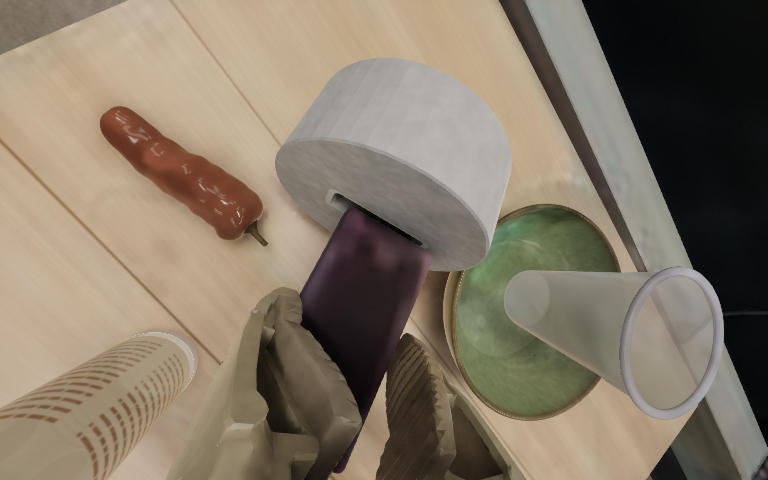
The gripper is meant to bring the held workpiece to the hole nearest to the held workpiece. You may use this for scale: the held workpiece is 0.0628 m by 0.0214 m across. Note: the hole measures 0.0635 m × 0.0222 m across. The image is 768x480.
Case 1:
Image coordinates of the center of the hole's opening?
[376, 223]
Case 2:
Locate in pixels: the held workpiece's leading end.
[390, 232]
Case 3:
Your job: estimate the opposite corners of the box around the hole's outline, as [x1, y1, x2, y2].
[328, 191, 425, 249]
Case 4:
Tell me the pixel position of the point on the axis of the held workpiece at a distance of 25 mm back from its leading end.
[373, 267]
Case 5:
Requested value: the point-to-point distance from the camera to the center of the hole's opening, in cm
16.3 cm
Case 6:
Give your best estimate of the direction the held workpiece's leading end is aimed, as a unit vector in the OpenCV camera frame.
[0.42, -0.87, 0.24]
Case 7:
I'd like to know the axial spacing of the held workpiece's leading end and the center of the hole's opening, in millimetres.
1.7
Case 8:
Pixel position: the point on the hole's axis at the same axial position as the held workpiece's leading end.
[375, 225]
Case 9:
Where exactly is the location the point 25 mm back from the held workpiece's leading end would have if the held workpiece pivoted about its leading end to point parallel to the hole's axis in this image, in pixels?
[374, 267]
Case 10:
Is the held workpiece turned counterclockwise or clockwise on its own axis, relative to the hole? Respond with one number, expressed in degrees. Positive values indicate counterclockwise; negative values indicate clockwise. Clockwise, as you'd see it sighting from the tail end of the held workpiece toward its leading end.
-1
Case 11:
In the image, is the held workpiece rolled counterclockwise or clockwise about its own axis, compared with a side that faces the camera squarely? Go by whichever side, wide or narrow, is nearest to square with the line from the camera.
Clockwise
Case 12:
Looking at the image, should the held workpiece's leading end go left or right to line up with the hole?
Left
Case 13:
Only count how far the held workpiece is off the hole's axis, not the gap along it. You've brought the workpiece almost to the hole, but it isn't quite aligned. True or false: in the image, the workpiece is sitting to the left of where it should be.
False
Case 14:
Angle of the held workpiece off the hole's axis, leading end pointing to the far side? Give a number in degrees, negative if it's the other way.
-6
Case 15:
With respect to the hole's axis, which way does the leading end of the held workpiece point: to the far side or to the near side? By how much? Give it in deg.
6° to the near side
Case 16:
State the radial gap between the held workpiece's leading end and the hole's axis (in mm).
10.5
